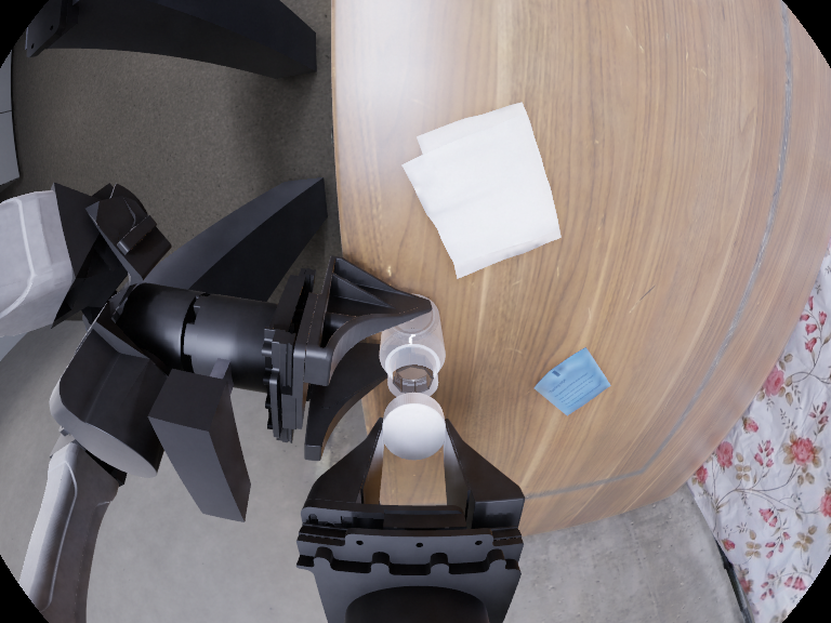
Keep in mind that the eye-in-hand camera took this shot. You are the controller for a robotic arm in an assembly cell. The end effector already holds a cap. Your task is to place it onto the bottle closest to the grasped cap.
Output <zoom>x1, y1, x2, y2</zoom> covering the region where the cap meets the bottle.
<zoom>370, 320, 500, 450</zoom>
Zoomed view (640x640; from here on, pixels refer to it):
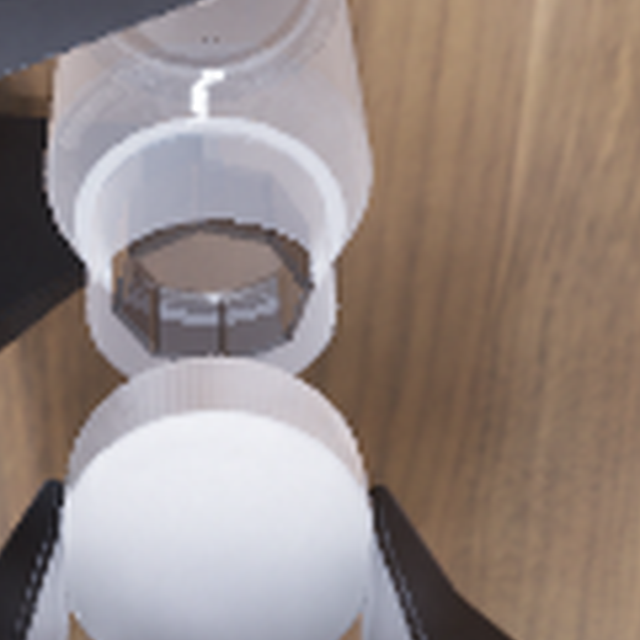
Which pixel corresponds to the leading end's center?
(215, 493)
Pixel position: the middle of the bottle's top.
(212, 299)
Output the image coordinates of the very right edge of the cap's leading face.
(364, 487)
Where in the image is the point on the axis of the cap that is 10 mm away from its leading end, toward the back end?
(215, 528)
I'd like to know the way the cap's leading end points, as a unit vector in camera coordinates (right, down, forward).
[-0.01, -0.11, 0.99]
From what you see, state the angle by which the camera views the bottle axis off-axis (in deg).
44
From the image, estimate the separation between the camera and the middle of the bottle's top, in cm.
21.1 cm
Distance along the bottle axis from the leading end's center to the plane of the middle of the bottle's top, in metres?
0.0217 m
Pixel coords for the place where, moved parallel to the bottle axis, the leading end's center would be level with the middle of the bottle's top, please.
(211, 368)
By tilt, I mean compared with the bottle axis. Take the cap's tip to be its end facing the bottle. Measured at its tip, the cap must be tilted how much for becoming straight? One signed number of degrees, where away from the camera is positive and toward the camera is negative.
-26°
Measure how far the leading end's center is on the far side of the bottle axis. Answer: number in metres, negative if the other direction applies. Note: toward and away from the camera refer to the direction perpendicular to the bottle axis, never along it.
0.0128
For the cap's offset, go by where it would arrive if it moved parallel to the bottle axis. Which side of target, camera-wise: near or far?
Far.
